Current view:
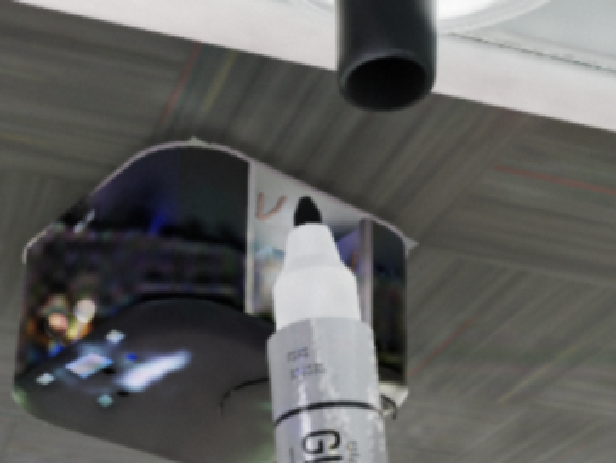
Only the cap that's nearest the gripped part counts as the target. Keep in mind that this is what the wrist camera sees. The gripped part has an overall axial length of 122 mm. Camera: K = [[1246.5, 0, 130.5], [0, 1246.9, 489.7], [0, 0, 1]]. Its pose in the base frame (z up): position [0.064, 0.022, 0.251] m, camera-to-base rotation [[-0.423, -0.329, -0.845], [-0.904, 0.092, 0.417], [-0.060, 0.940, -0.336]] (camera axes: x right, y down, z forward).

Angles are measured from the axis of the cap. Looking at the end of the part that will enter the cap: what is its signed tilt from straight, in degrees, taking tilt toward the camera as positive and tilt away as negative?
2°
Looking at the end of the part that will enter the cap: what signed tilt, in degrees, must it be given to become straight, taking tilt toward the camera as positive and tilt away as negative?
-2°
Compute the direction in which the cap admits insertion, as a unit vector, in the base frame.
[0.00, 0.00, -1.00]
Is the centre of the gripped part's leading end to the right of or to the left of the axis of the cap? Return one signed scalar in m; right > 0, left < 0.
-0.013
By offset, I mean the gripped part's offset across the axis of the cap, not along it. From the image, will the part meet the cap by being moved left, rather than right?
No
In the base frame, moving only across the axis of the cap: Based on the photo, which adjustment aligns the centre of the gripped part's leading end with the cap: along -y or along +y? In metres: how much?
-y, 0.010 m
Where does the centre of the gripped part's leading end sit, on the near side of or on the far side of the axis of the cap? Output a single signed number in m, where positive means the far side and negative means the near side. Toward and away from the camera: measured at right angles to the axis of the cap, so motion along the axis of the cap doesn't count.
-0.007
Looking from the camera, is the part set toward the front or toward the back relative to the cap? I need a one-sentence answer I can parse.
It is set toward the front.
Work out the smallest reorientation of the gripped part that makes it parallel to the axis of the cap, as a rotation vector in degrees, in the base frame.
[-5, 4, 0]
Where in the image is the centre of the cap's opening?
[386, 83]
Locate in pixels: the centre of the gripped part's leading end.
[305, 197]
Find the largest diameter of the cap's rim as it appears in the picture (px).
83 px
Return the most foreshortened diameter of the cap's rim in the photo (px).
52 px
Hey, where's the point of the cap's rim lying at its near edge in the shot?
[387, 56]
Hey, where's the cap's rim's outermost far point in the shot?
[385, 109]
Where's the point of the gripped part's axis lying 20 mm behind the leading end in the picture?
[317, 314]
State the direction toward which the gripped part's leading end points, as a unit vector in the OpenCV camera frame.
[-0.05, -0.95, 0.32]
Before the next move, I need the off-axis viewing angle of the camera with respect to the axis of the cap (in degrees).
52 deg
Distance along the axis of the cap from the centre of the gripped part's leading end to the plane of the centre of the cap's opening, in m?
0.026 m
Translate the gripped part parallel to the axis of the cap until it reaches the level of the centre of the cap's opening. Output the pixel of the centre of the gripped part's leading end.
[307, 58]
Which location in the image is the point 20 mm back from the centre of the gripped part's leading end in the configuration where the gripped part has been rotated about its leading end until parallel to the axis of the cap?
[303, 313]
